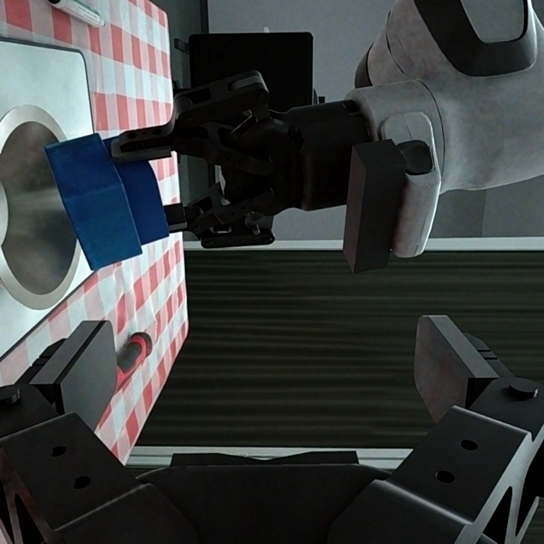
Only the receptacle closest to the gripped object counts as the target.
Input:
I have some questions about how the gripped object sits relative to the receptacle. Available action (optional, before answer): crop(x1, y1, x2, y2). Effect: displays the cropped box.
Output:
crop(0, 80, 300, 380)
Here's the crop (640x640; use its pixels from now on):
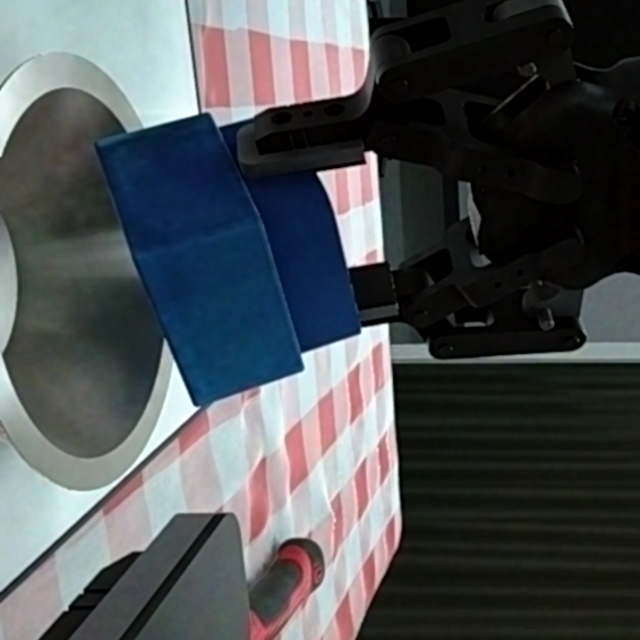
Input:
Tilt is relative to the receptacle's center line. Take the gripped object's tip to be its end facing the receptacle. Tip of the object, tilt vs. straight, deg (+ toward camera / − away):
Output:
22°
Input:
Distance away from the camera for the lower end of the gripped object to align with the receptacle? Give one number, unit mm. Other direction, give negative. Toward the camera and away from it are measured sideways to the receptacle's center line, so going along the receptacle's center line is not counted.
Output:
+0.6
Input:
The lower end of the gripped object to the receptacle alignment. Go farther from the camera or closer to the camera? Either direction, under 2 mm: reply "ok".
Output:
ok
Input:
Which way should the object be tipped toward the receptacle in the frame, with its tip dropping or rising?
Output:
rising
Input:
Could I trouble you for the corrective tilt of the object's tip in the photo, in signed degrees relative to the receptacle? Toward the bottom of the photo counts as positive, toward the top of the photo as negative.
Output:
-18°
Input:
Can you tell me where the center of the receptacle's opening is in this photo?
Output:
(91, 276)
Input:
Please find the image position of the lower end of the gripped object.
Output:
(144, 277)
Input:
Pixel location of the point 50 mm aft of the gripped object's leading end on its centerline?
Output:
(296, 230)
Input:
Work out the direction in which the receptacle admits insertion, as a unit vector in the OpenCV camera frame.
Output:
[-1.00, 0.00, 0.04]
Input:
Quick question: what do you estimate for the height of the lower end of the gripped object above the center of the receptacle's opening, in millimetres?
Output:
17.2 mm
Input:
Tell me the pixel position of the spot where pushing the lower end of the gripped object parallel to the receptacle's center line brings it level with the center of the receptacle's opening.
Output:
(90, 277)
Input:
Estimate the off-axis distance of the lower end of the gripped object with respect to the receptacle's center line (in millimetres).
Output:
0.7 mm
